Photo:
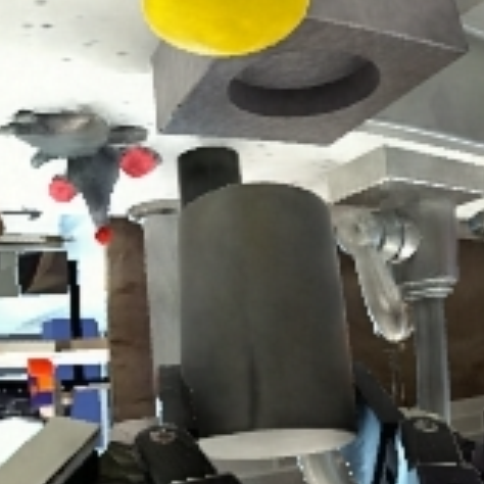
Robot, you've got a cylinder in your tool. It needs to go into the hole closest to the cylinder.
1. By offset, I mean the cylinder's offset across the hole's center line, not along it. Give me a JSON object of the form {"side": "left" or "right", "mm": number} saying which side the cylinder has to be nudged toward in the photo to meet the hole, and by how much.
{"side": "right", "mm": 19.4}
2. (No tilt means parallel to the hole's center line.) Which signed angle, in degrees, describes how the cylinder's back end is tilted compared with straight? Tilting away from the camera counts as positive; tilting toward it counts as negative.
-15°
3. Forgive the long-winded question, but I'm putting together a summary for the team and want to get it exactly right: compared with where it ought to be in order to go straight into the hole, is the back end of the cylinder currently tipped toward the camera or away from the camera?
Toward
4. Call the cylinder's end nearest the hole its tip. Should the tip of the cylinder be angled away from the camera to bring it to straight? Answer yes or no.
no
